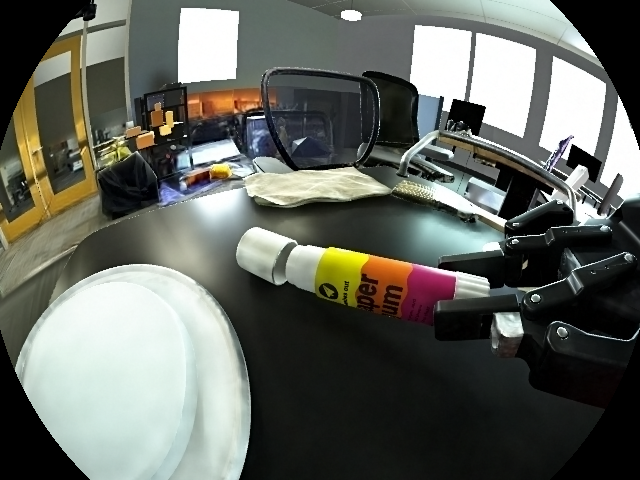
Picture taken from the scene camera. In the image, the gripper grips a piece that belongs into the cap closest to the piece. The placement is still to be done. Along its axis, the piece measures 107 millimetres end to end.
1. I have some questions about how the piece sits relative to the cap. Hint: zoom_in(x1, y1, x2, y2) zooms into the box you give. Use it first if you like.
zoom_in(150, 190, 420, 460)
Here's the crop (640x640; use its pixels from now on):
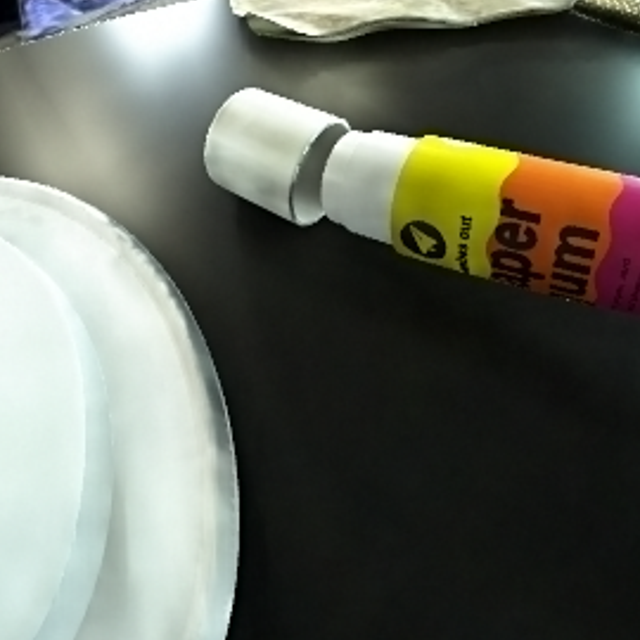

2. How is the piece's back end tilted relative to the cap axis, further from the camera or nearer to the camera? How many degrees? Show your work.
If it were straight, the piece would be seen about 67° from end-on
It's seen about 61° from end-on
Its back end leans 67 - 61 = 6° nearer to the camera, so its leading end points further from the camera
Final answer: nearer, 6°

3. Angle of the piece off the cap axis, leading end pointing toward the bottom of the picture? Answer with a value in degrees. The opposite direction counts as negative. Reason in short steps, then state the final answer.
Leading end at (345, 176)
50 mm back along its center line: (537, 224)
If it were straight, that would be at (532, 248)
The difference has a component of 24.5 px toward the top of the picture
At about 4.39 px/mm, that's 24.5 / 4.39 = 5.6 mm
Its back end leans asin(5.6 / 50) = 6° that way, so its leading end points toward the bottom of the picture
Final answer: 6
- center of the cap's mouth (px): (323, 173)
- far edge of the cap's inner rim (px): (343, 181)
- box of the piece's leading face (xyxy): [319, 130, 368, 221]
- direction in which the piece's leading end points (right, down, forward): [-0.89, -0.18, 0.41]
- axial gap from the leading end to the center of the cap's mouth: 7.1 mm
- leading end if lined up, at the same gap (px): (346, 182)
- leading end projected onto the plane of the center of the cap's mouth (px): (322, 167)
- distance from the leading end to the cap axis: 2.4 mm
